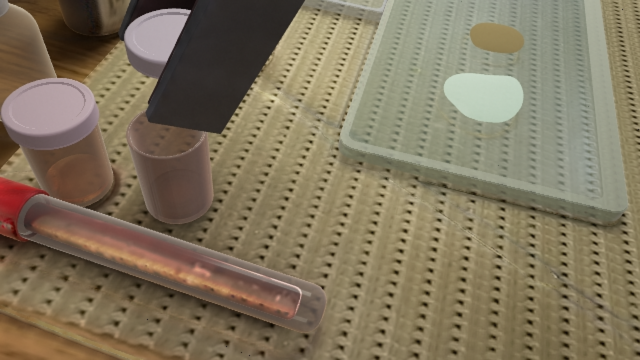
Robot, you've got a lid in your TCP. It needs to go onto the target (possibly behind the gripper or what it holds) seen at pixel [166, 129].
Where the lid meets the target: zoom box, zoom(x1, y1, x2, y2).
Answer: zoom(50, 30, 260, 240)
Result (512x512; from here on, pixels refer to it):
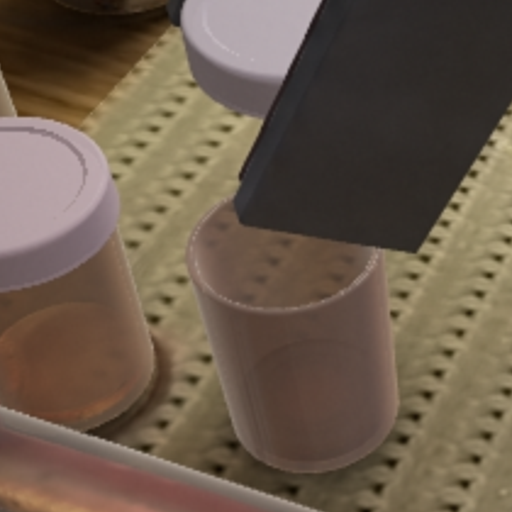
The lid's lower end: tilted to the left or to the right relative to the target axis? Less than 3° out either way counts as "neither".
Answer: neither
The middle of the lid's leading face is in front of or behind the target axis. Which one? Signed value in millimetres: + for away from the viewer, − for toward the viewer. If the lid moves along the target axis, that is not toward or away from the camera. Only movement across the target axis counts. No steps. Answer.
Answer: 11
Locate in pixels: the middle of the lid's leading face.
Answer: (303, 52)
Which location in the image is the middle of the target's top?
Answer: (285, 243)
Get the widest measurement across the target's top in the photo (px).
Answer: 198 px
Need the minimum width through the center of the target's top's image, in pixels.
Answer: 134 px
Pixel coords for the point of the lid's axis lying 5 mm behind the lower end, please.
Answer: (296, 12)
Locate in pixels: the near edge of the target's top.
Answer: (295, 313)
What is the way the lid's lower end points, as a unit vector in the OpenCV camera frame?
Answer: [-0.07, 0.64, 0.76]
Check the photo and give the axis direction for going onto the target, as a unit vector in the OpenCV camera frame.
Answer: [-0.08, 0.64, 0.76]
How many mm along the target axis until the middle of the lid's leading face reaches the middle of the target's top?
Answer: 17 mm
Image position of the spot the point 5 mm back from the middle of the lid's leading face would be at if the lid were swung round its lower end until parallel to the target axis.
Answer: (297, 12)
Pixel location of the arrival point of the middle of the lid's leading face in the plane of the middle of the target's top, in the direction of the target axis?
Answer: (321, 171)
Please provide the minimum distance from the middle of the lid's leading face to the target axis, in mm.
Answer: 12 mm
